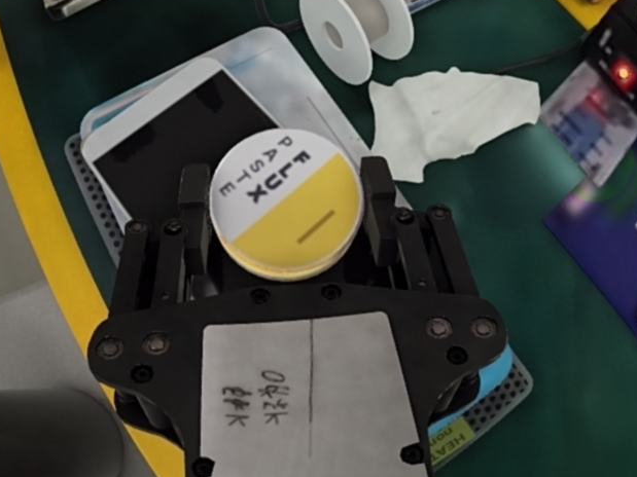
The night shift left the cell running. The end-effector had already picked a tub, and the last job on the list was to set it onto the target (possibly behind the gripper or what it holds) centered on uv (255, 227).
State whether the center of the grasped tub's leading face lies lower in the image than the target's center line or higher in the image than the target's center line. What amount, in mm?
4.5 mm higher
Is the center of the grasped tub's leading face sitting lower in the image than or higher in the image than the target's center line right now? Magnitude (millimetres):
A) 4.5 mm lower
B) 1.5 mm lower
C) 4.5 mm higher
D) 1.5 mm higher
C
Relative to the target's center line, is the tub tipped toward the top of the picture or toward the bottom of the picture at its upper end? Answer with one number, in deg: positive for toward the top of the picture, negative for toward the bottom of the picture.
2
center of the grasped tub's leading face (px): (286, 211)
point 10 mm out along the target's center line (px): (254, 219)
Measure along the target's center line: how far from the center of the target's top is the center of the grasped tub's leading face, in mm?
Hard to tell from nearly end-on: about 0 to 12 mm. A look from the side would settle it.
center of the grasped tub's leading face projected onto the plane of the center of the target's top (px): (285, 214)
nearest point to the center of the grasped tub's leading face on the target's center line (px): (255, 224)
